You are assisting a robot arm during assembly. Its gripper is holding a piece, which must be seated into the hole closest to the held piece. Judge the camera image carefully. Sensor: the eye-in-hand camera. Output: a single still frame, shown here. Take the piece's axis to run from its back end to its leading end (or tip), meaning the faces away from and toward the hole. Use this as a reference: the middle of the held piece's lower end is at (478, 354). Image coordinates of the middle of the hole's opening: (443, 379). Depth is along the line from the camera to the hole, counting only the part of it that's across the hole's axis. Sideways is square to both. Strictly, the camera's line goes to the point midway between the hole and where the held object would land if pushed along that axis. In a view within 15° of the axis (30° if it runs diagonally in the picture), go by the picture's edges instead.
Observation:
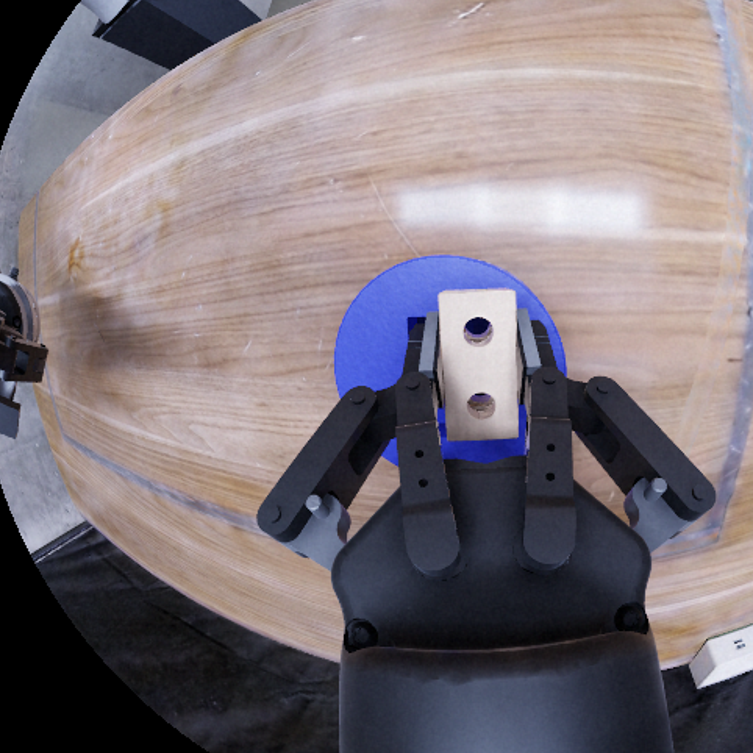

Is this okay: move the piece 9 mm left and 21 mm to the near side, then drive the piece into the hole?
Not yet. That move goes the wrong way. Swing the piece's back end 6 deg left and 5 deg to the far side, pivoting on its leading end. Move the piece 9 mm left and 21 mm to the far side. Then slide it straight in.
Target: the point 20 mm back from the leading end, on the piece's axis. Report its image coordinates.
(479, 364)
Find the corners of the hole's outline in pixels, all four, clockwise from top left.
(406, 317), (472, 314), (478, 437), (418, 436)
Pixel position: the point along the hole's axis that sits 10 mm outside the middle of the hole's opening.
(439, 386)
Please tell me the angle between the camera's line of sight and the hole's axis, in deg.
21
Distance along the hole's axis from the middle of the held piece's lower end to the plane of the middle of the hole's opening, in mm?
4 mm
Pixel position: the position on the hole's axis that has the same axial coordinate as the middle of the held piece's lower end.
(441, 382)
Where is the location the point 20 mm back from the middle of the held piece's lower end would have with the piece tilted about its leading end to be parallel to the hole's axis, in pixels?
(473, 365)
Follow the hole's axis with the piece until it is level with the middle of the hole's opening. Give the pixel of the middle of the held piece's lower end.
(478, 352)
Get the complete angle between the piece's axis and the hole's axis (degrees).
7
